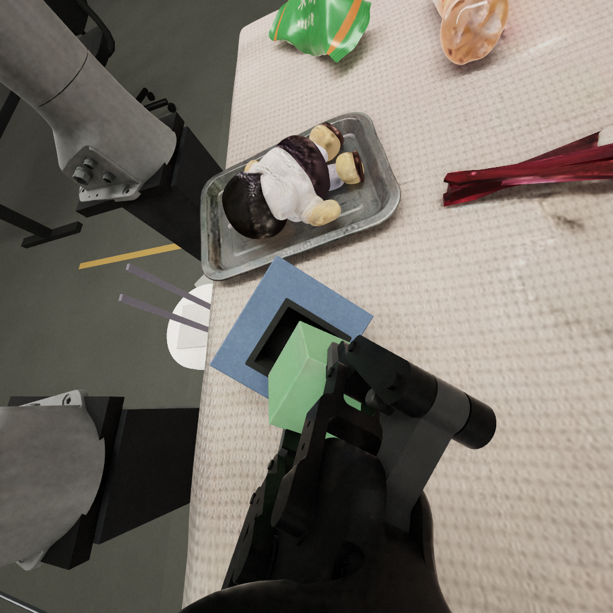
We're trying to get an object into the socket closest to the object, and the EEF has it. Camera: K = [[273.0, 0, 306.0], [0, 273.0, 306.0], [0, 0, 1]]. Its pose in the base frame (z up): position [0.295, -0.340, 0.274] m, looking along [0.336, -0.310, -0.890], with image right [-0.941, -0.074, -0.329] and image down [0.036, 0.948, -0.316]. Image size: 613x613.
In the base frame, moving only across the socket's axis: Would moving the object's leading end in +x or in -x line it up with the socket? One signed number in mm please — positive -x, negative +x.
-9.0
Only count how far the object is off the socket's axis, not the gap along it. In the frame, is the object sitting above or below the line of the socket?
Below
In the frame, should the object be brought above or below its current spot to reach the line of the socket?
Above
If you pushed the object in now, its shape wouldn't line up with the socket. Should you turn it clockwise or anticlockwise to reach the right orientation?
Turn it clockwise.
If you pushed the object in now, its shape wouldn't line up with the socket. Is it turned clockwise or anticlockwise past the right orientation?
It's turned anticlockwise past it.
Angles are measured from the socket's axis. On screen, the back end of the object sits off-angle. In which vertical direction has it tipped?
Down
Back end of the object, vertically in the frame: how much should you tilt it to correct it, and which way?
17°, up
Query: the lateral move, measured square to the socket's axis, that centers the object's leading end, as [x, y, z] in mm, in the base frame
[9.0, -3.4, 5.7]
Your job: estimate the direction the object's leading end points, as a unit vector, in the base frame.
[0.41, -0.62, -0.67]
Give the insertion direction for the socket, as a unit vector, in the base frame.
[0.39, -0.37, -0.84]
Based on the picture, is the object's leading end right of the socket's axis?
Yes
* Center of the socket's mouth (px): [298, 350]
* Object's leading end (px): [313, 360]
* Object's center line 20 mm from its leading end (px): [317, 376]
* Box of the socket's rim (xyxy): [253, 305, 343, 394]
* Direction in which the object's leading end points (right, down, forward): [-0.12, -0.36, 0.93]
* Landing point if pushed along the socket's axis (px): [311, 356]
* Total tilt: 17 degrees
